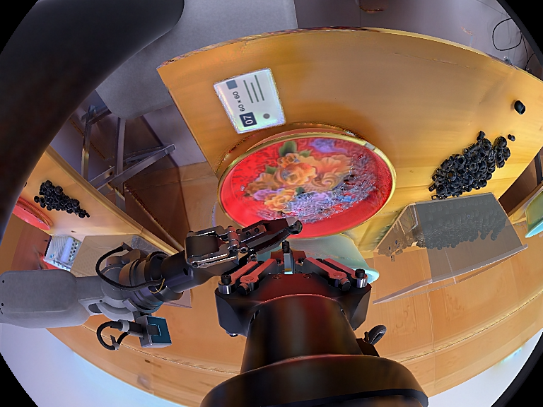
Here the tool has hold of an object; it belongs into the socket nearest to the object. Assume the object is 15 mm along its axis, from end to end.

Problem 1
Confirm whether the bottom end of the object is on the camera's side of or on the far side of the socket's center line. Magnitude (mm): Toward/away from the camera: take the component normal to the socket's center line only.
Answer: Unclear from this view: probably between 1.0 mm to the camera's side and 11.0 mm to the far side. I'd look again from closer, or from another side.

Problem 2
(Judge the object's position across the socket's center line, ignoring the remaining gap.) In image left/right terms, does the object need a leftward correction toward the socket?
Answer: No

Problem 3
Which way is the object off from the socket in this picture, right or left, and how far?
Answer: Left, 10.5 mm

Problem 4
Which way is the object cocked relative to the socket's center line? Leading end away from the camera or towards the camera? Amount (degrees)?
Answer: Can't tell exactly from this view: somewhere between 16 degrees towards and 18 degrees away. I'd look again from closer, or from another side.

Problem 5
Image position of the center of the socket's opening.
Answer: (294,232)

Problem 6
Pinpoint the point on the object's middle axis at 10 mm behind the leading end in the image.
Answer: (285,249)

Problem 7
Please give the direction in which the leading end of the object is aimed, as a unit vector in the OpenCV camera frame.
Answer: [-0.03, -0.94, 0.33]

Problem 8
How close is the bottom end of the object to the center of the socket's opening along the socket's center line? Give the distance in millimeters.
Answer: 7.1 mm

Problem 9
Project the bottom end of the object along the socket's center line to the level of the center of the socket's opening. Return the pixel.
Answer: (285,234)
